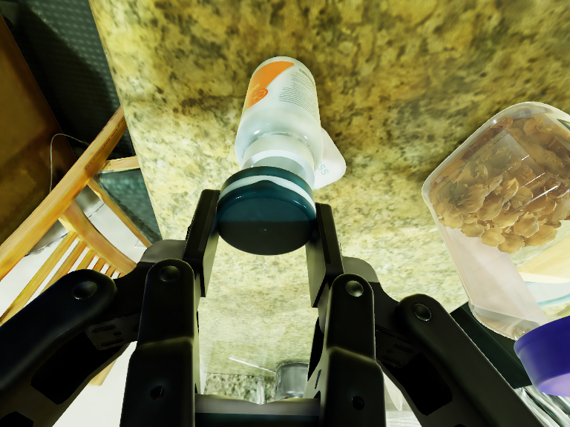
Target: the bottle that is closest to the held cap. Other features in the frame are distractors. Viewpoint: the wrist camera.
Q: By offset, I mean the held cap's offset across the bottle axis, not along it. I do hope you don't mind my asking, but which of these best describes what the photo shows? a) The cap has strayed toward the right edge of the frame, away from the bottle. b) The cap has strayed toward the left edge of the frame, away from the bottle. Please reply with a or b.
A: b
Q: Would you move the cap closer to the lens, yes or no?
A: No
